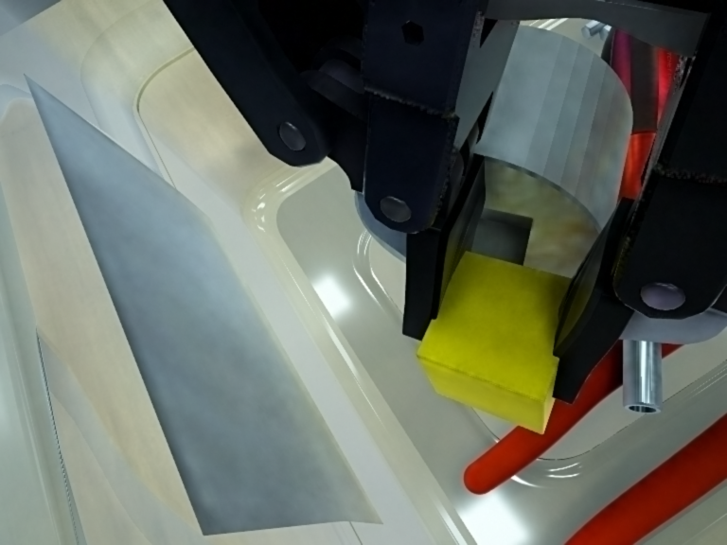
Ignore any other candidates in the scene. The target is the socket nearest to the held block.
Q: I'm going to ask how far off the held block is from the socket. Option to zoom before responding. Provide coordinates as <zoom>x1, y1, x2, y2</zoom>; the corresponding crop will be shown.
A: <zoom>287, 70, 727, 510</zoom>
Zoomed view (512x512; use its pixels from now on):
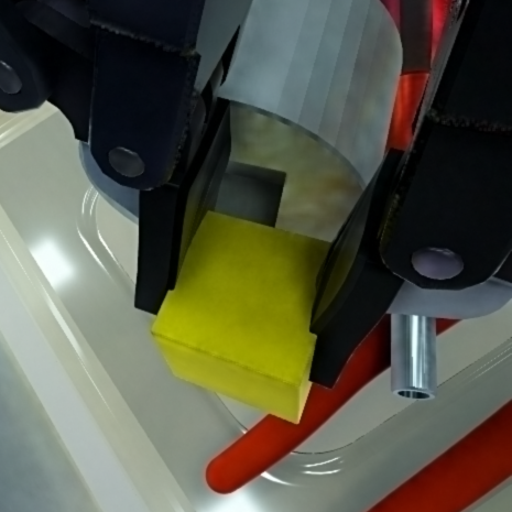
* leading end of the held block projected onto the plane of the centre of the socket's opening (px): (286, 213)
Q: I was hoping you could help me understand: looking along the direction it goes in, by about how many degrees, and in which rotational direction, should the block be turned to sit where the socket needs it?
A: 7.1° clockwise
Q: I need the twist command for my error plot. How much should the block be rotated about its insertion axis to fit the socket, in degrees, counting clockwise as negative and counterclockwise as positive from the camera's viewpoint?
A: -7.1°
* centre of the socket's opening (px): (213, 194)
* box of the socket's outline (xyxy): [146, 143, 286, 240]
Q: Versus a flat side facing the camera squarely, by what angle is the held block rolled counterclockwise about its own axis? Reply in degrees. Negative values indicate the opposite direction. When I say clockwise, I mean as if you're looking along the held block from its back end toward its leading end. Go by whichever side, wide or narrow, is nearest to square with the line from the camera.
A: +10.3
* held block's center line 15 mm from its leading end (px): (246, 329)
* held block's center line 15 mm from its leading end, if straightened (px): (254, 331)
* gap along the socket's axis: 10.5 mm
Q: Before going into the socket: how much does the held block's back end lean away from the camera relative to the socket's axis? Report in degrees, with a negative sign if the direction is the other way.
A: +1.1
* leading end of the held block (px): (273, 259)
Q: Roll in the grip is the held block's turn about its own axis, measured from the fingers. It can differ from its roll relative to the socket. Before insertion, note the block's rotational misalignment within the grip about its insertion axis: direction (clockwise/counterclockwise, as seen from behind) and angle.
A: Counterclockwise, 9.2°
